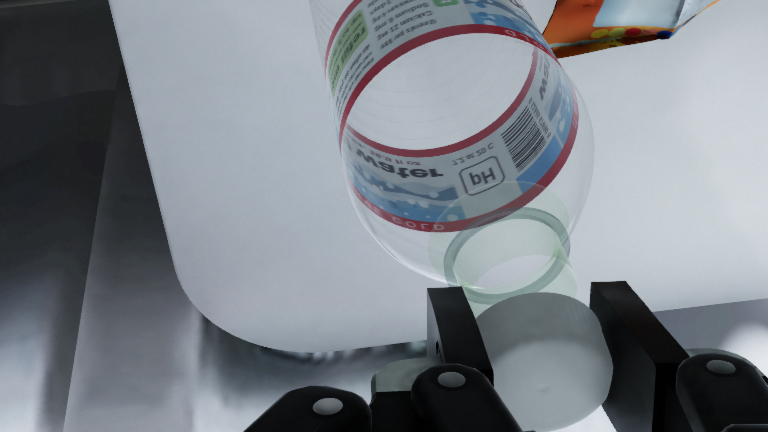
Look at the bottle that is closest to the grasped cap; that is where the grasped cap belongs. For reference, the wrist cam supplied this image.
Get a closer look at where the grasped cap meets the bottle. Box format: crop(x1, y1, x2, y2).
crop(390, 152, 670, 432)
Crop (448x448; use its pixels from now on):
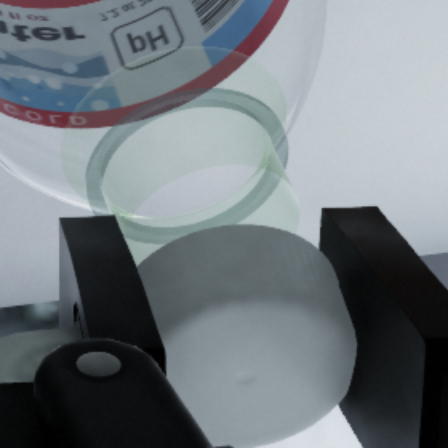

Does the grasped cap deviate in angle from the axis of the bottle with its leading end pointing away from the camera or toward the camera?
Away

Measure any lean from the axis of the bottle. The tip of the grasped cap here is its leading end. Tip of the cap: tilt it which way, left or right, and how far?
4° to the left

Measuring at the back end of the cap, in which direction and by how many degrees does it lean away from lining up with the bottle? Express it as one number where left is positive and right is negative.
+4°

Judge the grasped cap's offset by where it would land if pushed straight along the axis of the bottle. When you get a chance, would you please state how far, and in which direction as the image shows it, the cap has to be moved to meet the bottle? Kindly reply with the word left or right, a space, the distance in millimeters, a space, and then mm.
right 1.6 mm

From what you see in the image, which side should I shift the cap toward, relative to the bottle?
The right

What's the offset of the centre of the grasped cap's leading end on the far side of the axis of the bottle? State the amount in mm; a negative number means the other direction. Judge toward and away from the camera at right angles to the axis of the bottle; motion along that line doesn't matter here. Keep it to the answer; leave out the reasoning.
-2.1
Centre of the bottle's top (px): (188,173)
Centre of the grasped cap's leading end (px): (225,309)
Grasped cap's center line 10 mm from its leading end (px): (242,371)
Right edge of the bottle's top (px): (288,137)
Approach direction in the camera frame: [-0.15, -0.65, 0.74]
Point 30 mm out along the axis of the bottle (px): (254,346)
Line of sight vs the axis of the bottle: 47°
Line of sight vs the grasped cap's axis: 47°
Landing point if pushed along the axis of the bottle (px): (173,168)
